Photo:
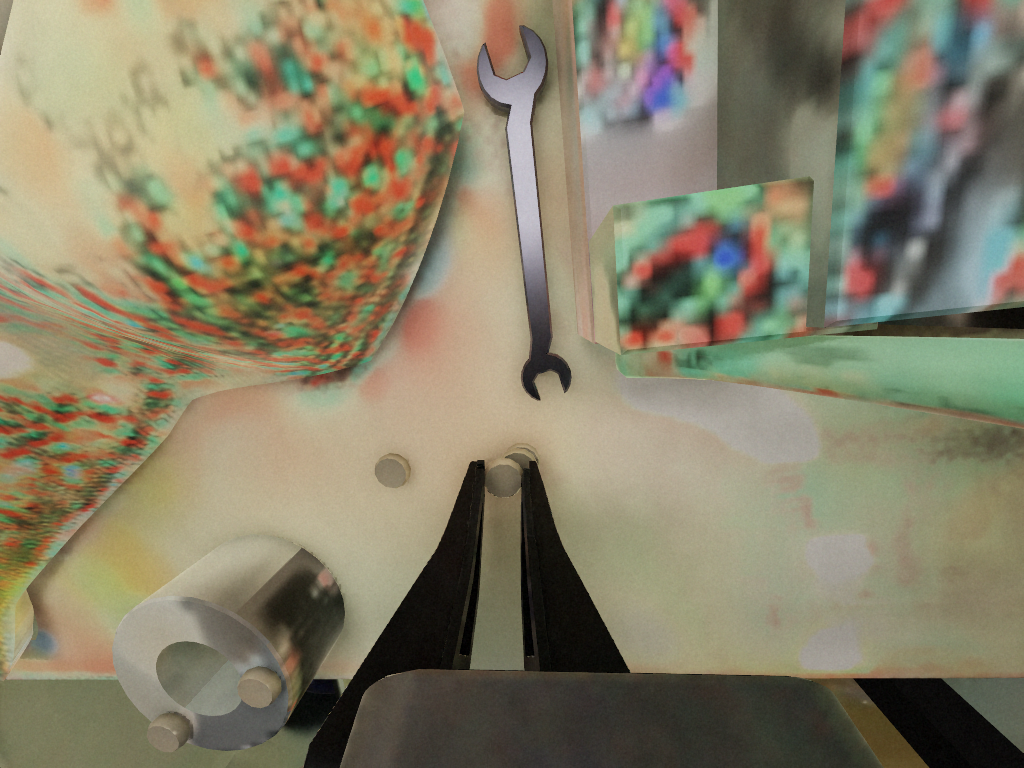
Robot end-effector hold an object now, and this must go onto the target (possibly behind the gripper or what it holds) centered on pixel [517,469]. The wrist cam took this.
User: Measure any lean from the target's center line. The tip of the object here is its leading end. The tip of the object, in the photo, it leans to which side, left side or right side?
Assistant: left

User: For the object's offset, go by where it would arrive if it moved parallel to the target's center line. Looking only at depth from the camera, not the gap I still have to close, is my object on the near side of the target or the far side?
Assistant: It's on the far side.

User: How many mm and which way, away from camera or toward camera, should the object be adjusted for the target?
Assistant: 2.3 mm toward the camera.

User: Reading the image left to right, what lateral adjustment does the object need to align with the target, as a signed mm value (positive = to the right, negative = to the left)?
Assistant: +5.1 mm

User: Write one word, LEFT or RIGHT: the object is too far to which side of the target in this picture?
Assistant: LEFT

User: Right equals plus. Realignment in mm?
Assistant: 5.1 mm
